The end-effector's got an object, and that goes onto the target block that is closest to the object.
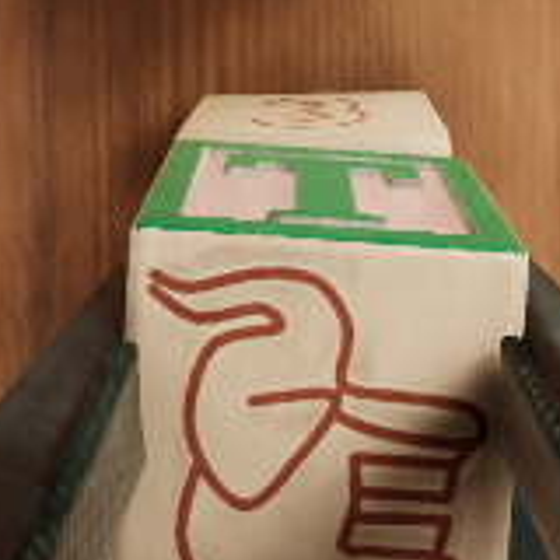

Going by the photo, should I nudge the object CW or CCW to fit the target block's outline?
Nudge it 5.2° CCW.

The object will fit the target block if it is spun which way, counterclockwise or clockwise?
counterclockwise

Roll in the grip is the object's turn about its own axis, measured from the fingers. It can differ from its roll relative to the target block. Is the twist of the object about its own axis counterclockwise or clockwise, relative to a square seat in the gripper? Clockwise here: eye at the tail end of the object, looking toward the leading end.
Clockwise

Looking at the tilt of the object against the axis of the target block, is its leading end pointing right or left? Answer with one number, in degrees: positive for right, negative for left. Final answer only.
-1.4
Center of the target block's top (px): (314, 275)
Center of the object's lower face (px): (310, 293)
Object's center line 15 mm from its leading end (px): (313, 356)
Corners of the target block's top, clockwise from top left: (169, 138), (453, 133), (460, 413), (176, 415)
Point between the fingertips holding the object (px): (311, 311)
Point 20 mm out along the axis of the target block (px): (313, 350)
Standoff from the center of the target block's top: 6 mm
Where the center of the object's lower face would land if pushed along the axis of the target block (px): (311, 274)
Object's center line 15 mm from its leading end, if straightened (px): (309, 353)
